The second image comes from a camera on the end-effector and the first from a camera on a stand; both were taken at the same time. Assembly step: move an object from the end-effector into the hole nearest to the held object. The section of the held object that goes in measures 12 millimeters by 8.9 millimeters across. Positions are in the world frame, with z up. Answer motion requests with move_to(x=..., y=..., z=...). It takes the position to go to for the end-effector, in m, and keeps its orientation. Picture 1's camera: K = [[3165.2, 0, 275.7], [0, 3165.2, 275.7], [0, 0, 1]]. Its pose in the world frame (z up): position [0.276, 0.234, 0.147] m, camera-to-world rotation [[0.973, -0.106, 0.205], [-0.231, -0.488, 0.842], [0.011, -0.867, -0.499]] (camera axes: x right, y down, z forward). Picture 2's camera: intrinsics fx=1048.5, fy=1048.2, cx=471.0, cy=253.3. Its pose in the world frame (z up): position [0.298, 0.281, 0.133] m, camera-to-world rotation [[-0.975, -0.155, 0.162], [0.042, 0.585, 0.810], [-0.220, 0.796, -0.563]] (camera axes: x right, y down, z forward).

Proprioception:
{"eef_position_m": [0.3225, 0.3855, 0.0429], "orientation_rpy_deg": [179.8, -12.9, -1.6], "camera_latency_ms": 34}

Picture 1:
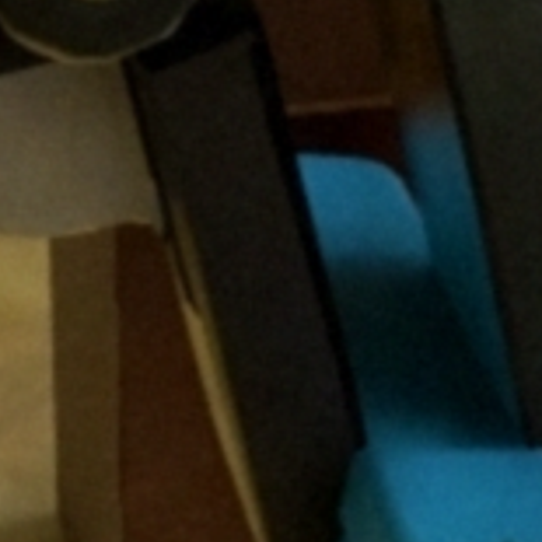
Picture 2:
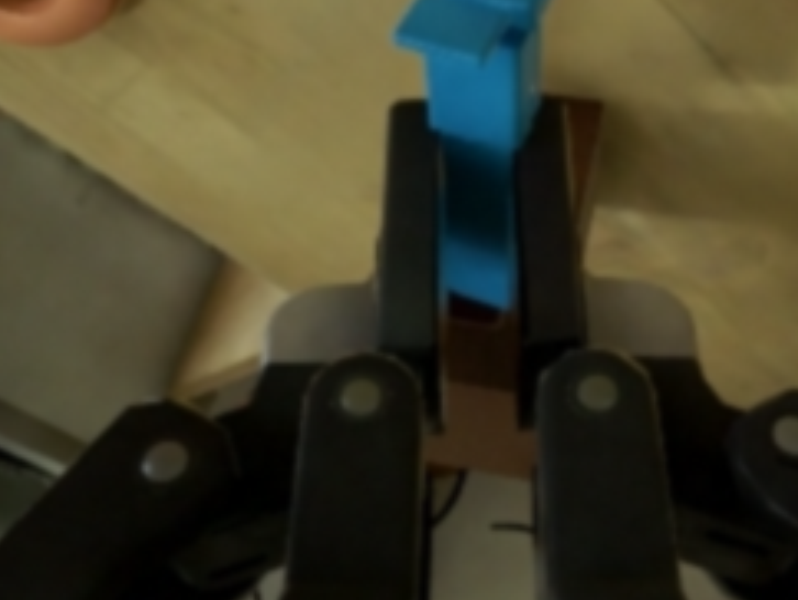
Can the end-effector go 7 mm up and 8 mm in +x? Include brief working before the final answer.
Now at [0.3225, 0.3855, 0.0429]
Move by [0.0080, 0.0000, 0.0070]
x: 0.3225 + 0.0080 = 0.3305
y: 0.3855 + 0.0000 = 0.3855
z: 0.0429 + 0.0070 = 0.0499
Answer: move_to(x=0.3305, y=0.3855, z=0.0499)
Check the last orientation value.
[179.8, -12.9, -1.6]
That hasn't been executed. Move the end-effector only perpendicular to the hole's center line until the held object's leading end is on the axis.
move_to(x=0.3275, y=0.3855, z=0.0413)
